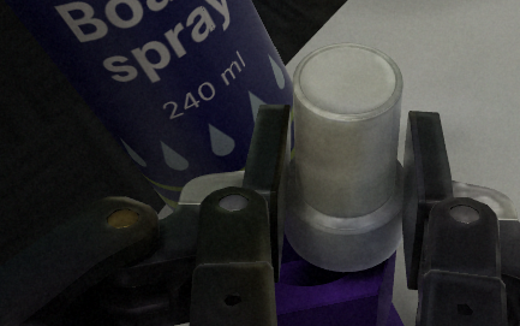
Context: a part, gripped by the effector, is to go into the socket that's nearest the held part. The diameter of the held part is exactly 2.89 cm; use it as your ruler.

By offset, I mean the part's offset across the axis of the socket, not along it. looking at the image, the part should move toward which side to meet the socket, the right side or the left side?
the left side

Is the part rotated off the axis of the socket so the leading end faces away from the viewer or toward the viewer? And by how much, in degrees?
11° away

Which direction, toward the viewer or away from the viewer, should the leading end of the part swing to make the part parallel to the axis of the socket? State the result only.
Toward
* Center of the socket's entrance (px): [305, 239]
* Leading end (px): [344, 221]
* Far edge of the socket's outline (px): [306, 197]
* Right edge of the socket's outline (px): [368, 240]
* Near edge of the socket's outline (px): [303, 286]
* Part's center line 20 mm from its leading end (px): [345, 167]
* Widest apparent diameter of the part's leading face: 122 px
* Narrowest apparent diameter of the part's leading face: 98 px
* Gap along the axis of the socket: 6 mm
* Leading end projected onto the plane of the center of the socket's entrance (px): [343, 240]
